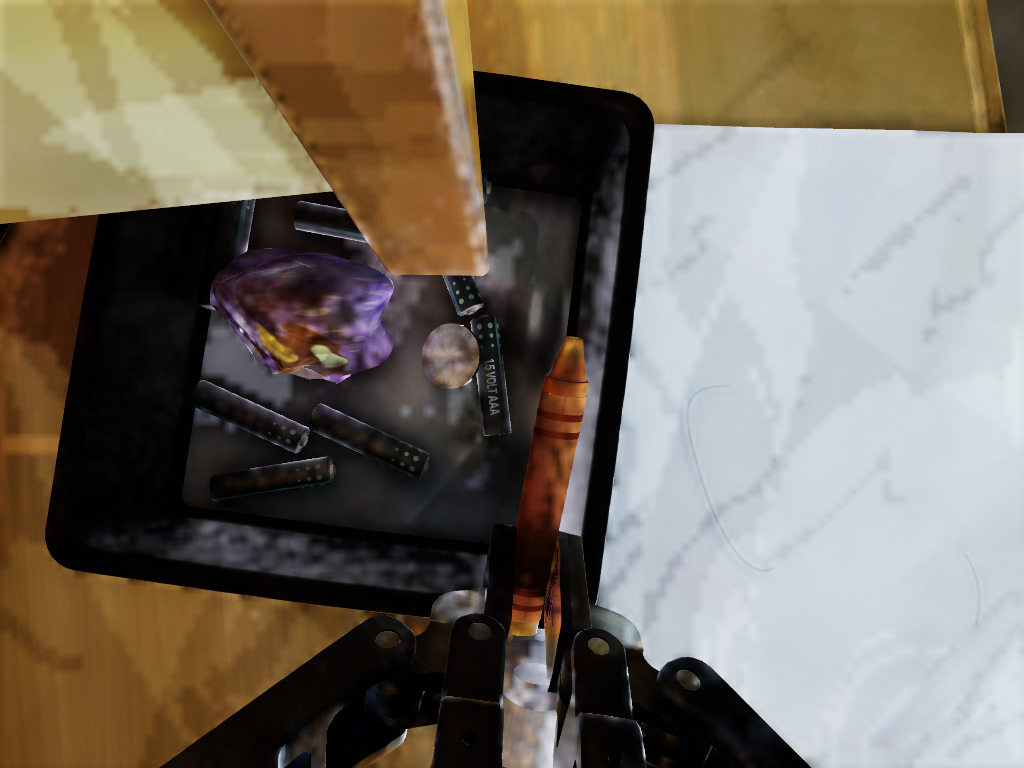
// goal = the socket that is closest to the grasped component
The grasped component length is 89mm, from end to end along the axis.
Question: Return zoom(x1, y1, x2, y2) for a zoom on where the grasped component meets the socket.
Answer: zoom(390, 500, 630, 740)
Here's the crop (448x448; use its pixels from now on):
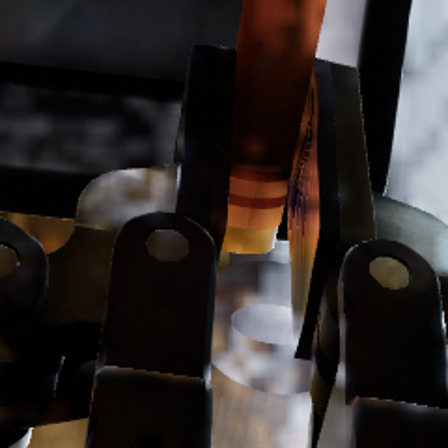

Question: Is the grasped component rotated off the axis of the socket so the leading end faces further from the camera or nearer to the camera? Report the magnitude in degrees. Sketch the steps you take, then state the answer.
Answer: If it were straight, the grasped component would be seen about 45° from end-on
It's seen about 51° from end-on
Its tail end leans 51 - 45 = 6° further from the camera, so its leading end points nearer to the camera
So: Nearer, 6°

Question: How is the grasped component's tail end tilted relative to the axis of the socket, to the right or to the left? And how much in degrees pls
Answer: 0°

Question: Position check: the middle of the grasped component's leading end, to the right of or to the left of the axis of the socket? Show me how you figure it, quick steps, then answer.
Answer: Leading end at (237, 243), socket at (274, 324)
Gap along the axis ≈ 13.1 mm
Pushed straight in, it lands at (226, 304)
Its miss has a component of 50.8 px to the left
Scale that way ≈ 6.38 px/mm
Offset = 50.8 / 6.38 = 8.0 mm
So: Left

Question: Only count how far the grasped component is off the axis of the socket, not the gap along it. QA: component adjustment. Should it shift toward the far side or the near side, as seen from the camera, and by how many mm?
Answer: Near side, 1.6 mm

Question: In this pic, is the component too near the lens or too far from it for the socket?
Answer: Too far

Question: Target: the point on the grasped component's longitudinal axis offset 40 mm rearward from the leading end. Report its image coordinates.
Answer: (281, 19)

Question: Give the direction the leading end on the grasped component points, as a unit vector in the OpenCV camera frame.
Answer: [-0.16, 0.92, 0.35]
